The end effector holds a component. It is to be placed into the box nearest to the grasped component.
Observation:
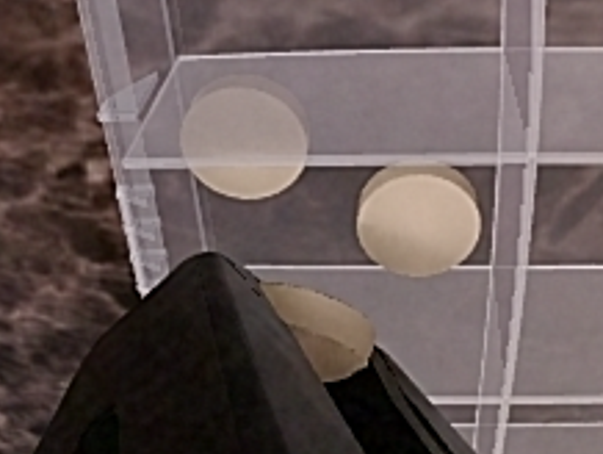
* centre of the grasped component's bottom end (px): (302, 300)
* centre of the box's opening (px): (329, 294)
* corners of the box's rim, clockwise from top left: (124, 169), (525, 165), (501, 398), (173, 390)
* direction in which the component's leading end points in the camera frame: [0.28, -0.85, 0.45]
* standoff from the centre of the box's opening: 4.4 mm
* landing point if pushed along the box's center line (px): (307, 265)
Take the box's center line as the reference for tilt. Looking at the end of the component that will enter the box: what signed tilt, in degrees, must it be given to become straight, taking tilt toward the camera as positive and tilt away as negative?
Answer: -26.7°
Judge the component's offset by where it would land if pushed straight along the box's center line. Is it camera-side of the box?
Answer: Yes.
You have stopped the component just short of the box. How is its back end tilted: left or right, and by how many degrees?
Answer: Left, 5.9°
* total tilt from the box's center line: 27.3°
